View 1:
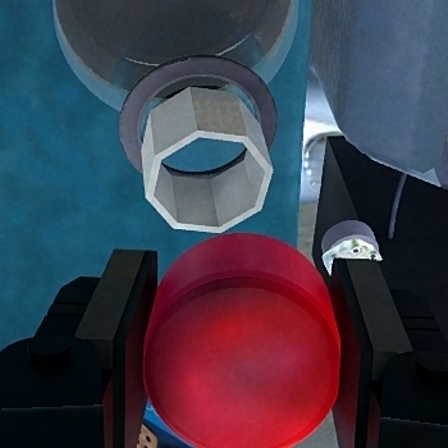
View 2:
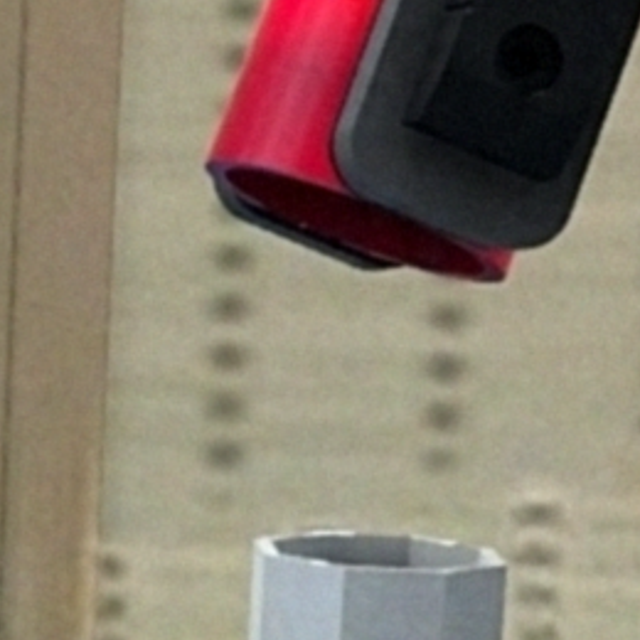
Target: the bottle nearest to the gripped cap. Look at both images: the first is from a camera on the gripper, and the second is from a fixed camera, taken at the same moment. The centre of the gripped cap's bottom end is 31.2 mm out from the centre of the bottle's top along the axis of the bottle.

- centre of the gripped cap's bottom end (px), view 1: (242, 319)
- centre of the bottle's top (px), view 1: (209, 183)
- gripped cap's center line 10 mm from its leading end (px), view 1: (242, 344)
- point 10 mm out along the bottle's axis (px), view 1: (215, 216)
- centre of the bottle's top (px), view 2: (380, 551)
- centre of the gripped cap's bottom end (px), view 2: (355, 222)
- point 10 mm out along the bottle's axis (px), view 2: (386, 446)
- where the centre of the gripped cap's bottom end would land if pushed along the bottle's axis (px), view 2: (334, 554)
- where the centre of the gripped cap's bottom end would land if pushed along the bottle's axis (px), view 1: (220, 205)
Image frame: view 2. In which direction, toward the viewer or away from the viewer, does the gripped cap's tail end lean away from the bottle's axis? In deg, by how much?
away, 15°
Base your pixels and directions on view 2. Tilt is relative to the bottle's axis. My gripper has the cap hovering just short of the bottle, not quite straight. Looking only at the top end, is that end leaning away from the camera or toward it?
Away from the camera.
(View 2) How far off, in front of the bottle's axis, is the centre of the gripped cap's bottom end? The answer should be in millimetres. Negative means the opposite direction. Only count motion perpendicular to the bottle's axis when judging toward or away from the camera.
3.7
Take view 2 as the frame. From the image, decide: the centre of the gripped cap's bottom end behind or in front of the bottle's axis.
in front
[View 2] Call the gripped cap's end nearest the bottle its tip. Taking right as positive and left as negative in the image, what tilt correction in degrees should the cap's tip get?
17°
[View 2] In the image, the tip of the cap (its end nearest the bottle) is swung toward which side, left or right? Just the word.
left
